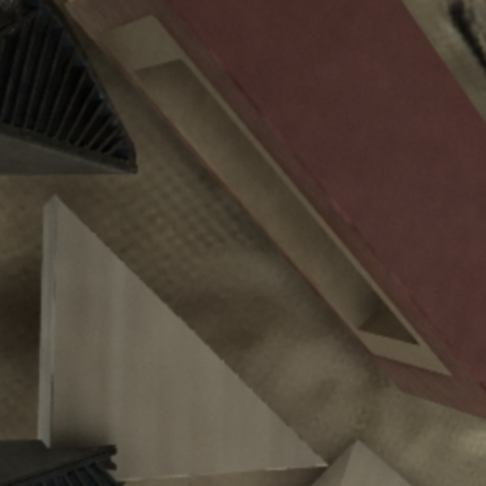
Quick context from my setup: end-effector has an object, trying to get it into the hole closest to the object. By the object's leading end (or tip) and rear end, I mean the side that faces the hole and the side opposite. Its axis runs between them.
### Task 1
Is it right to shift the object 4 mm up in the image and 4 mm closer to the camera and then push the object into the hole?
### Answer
Not yet. Twist the object 10 degrees clockwise, as seen from its rear end. Then make that move, and push it straight in.
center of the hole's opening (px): [281, 212]
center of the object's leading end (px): [187, 336]
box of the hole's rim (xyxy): [132, 58, 421, 346]
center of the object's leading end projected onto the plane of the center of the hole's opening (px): [292, 230]
